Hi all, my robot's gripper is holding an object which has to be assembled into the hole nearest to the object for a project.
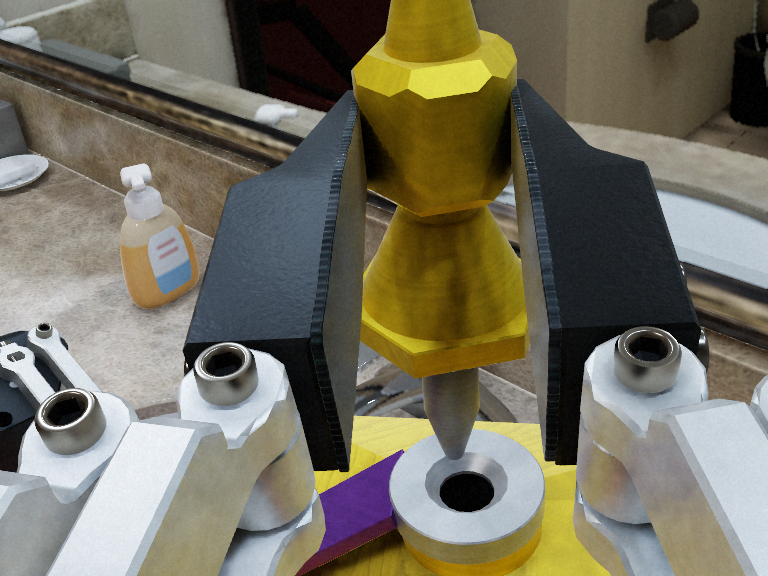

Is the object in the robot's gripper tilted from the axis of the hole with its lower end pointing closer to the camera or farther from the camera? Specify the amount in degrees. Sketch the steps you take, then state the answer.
Lower end at (454, 453)
50 mm back along its center line: (442, 225)
If it were straight, that would be at (439, 222)
The difference has a component of 3.7 px closer to the camera
At about 3.19 px/mm, that's 3.7 / 3.19 = 1.2 mm
Its back end leans asin(1.2 / 50) = 1° that way, so its lower end points farther from the camera
Final answer: Farther, 1°

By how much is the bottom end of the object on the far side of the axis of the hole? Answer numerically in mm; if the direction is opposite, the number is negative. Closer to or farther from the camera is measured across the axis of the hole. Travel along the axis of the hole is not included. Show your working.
Lower end at (454, 453), hole at (466, 481)
Gap along the axis ≈ 7.5 mm
Pushed straight in, it lands at (456, 481)
Its miss has a component of 0.7 px farther from the camera
Scale that way ≈ 3.85 px/mm
Offset = 0.7 / 3.85 = 0.2 mm
Final answer: 0.2

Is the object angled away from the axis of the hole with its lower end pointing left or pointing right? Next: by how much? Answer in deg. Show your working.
Lower end at (454, 453)
50 mm back along its center line: (442, 225)
If it were straight, that would be at (439, 222)
The difference has a component of 2.3 px right
At about 6.42 px/mm, that's 2.3 / 6.42 = 0.4 mm
Its back end leans asin(0.4 / 50) = 0° that way
Final answer: 0°
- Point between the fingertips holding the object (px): (436, 97)
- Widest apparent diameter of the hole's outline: 76 px
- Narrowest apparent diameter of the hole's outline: 56 px
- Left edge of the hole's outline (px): (427, 483)
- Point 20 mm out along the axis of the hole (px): (461, 403)
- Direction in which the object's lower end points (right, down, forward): [0.08, 0.81, 0.57]
